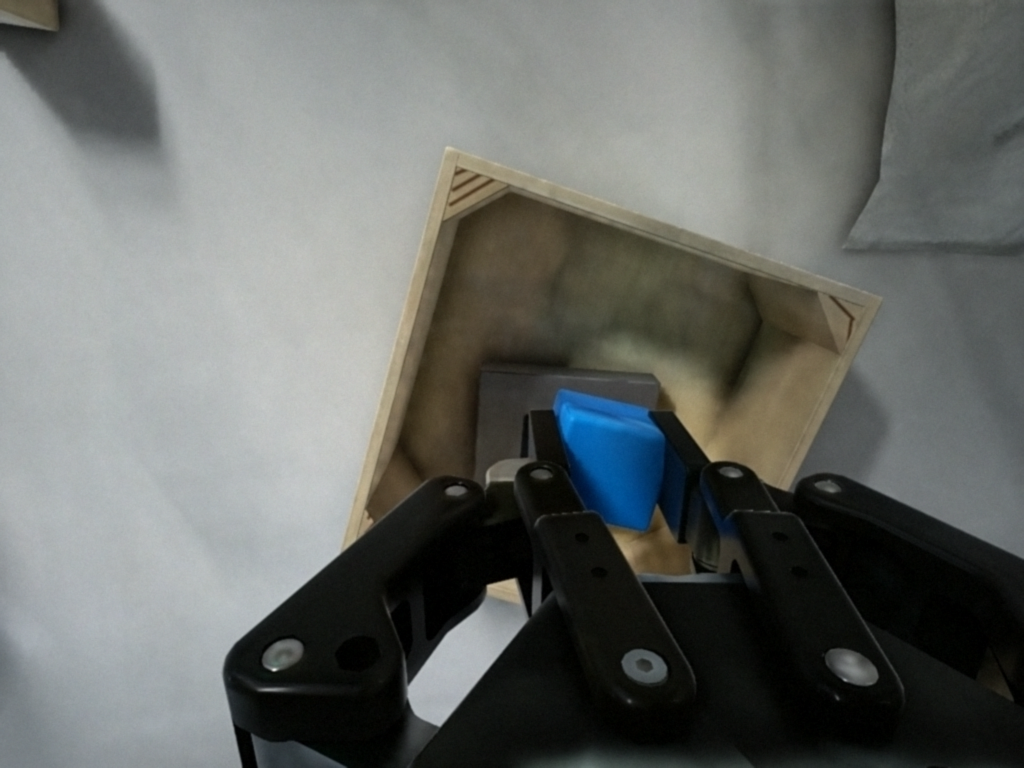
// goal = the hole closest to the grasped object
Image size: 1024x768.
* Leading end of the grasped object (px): (592, 439)
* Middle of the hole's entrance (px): (559, 450)
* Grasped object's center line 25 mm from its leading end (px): (607, 470)
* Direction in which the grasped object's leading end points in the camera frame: [-0.03, -0.24, 0.97]
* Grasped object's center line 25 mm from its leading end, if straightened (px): (604, 474)
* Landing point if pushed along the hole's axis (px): (578, 398)

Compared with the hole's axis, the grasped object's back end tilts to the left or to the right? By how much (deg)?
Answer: Right, 2°

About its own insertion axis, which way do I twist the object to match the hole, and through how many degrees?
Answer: Counterclockwise, through 9 degrees.

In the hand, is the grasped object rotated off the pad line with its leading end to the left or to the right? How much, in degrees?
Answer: 0°

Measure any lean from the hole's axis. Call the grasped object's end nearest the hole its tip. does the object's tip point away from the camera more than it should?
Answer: yes

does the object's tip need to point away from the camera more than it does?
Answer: no

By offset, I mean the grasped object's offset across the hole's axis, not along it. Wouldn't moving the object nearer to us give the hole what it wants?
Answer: No

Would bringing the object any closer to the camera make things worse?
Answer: Yes
